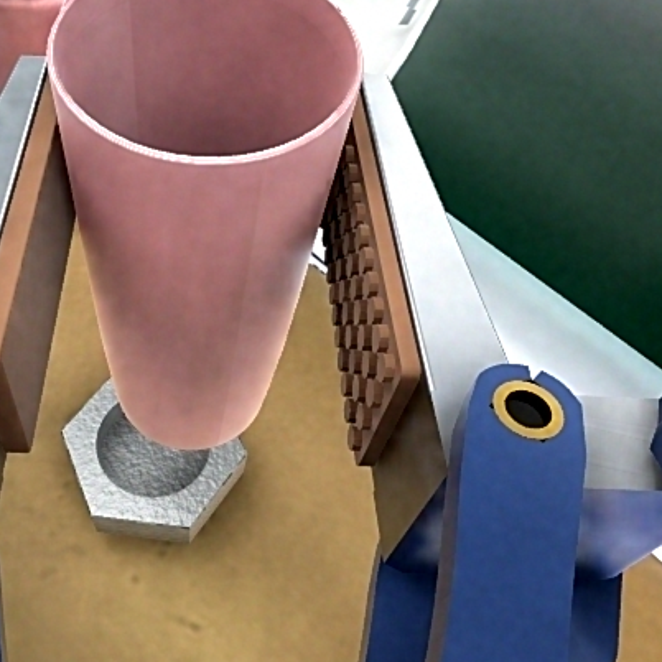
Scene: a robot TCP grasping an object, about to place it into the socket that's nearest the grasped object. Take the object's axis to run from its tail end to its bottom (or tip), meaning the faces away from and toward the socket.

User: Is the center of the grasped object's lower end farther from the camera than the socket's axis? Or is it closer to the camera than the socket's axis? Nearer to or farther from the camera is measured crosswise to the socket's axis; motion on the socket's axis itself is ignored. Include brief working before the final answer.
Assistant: Bottom at (190, 381), socket at (153, 441)
Gap along the axis ≈ 63.5 mm
Pushed straight in, it lands at (188, 470)
Its miss has a component of 29.7 px closer to the camera
Scale that way ≈ 2.89 px/mm
Offset = 29.7 / 2.89 = 10.3 mm
Final answer: Closer

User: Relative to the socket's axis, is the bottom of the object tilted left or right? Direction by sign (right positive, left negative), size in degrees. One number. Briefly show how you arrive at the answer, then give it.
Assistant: Bottom at (190, 381)
50 mm back along its center line: (196, 255)
If it were straight, that would be at (194, 253)
The difference has a component of 2.0 px right
At about 5.67 px/mm, that's 2.0 / 5.67 = 0.4 mm
Its tail end leans asin(0.4 / 50) = 0° that way
Final answer: 0

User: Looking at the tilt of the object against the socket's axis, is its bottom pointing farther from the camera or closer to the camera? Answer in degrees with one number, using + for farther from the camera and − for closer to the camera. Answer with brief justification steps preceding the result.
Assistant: Bottom at (190, 381)
50 mm back along its center line: (196, 255)
If it were straight, that would be at (194, 253)
The difference has a component of 2.6 px closer to the camera
At about 4.56 px/mm, that's 2.6 / 4.56 = 0.6 mm
Its tail end leans asin(0.6 / 50) = 1° that way, so its bottom points farther from the camera
Final answer: 1

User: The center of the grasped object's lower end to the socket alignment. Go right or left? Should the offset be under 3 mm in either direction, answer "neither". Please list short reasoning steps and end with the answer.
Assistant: Bottom at (190, 381), socket at (153, 441)
Gap along the axis ≈ 63.5 mm
Pushed straight in, it lands at (188, 470)
Its miss has a component of 33.9 px right
Scale that way ≈ 3.06 px/mm
Offset = 33.9 / 3.06 = 11.1 mm
Final answer: Left

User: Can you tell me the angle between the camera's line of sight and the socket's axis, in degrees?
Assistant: 22 degrees

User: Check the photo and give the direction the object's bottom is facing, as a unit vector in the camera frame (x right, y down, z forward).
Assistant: [-0.03, 0.47, 0.88]

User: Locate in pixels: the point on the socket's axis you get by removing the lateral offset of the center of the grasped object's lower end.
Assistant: (144, 346)

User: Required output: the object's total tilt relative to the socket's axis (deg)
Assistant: 1 degree
